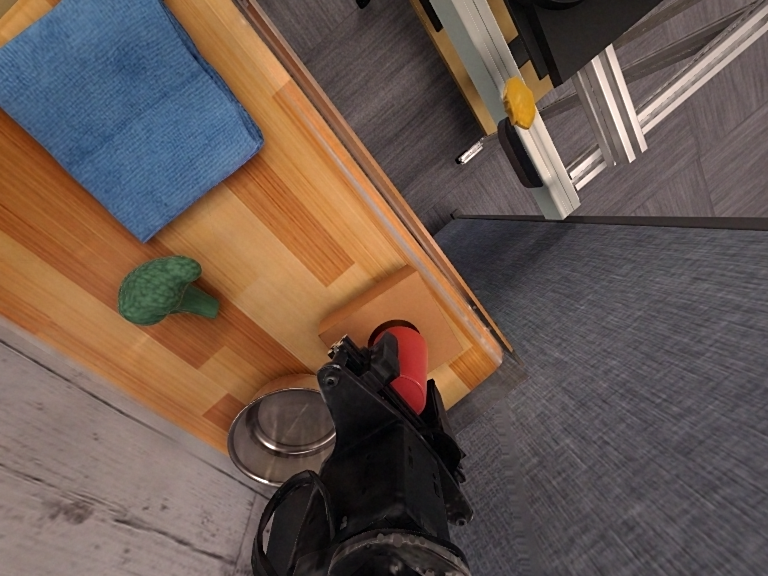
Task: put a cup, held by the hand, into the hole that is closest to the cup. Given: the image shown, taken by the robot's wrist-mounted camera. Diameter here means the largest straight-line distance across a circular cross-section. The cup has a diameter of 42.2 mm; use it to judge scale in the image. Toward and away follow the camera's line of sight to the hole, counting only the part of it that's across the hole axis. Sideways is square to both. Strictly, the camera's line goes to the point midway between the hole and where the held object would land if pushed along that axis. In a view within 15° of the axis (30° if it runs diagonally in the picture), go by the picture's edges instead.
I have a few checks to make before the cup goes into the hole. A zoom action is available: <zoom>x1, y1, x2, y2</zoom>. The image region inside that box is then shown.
<zoom>330, 300, 440, 410</zoom>
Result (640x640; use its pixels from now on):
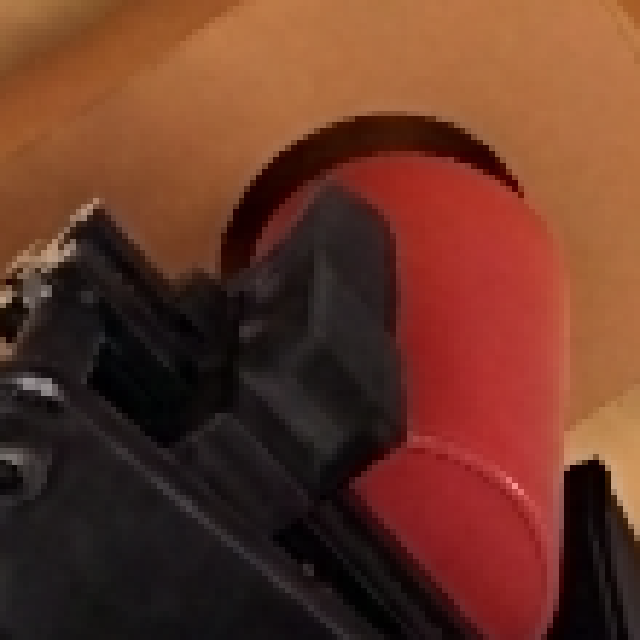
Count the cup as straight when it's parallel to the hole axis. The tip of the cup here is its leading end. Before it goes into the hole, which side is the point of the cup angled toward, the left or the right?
It's angled toward the right.
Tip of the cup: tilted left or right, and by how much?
Right by 14°
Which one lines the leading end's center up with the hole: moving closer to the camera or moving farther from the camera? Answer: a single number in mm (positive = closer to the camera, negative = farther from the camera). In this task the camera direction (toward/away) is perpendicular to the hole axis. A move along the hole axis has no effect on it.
3.5
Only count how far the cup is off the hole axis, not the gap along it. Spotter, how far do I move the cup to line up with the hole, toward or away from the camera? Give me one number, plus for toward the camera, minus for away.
+3.5 mm
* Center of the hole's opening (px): (377, 263)
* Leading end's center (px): (407, 300)
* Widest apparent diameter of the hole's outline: 322 px
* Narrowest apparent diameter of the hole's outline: 280 px
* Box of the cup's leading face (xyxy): [247, 152, 570, 441]
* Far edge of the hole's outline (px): (435, 386)
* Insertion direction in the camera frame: [-0.18, -0.27, 0.95]
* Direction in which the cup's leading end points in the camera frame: [0.09, -0.28, 0.96]
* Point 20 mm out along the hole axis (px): (414, 342)
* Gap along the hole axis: 5.8 mm
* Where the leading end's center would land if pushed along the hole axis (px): (397, 279)
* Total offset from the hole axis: 3.8 mm
